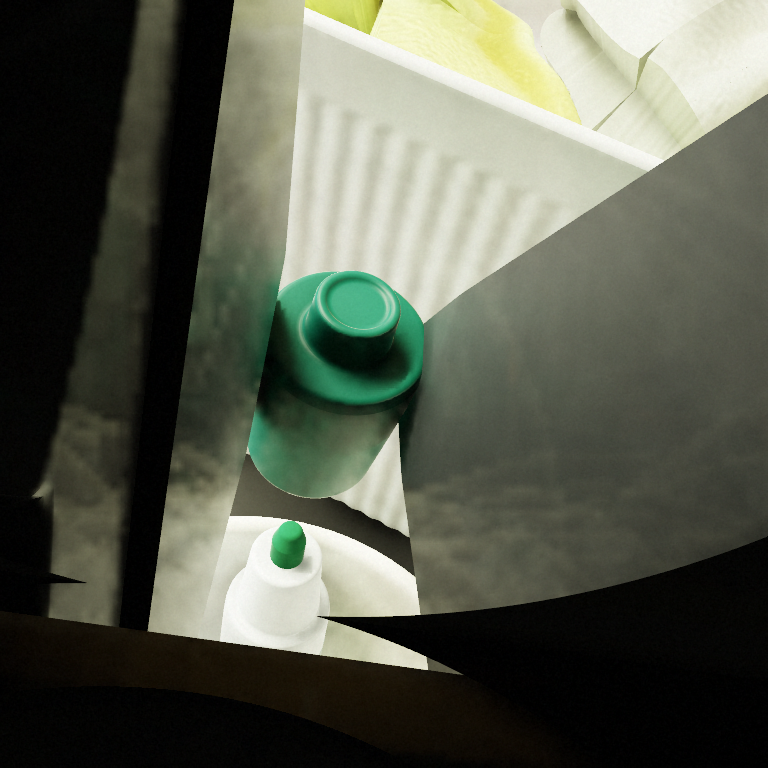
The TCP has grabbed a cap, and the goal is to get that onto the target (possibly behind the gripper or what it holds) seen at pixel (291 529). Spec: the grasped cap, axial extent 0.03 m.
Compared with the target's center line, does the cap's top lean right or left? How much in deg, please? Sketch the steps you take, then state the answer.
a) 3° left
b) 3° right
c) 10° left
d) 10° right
Bottom at (310, 443)
20 mm back along its center line: (338, 353)
If it were straight, that would be at (330, 350)
The difference has a component of 9.2 px right
At about 8.67 px/mm, that's 9.2 / 8.67 = 1.1 mm
Its top leans asin(1.1 / 20) = 3° that way, so its bottom points left
Answer: b

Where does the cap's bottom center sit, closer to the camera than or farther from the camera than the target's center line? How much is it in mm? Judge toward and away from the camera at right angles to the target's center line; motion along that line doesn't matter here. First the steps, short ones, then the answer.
Bottom at (310, 443), target at (291, 529)
Gap along the axis ≈ 19.5 mm
Pushed straight on, it lands at (296, 513)
Its miss has a component of 17.1 px farther from the camera
Scale that way ≈ 6.0 px/mm
Offset = 17.1 / 6.0 = 2.8 mm
Answer: 2.8 mm farther

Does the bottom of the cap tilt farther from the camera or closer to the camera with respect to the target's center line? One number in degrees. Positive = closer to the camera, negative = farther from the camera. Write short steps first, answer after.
If it were straight, the cap would be seen about 33° from end-on
It's seen about 33° from end-on
Its top leans 33 - 33 = 0°
Answer: 0

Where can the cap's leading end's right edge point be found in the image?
(373, 457)

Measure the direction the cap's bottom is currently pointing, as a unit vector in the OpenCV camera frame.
[-0.22, 0.57, 0.79]
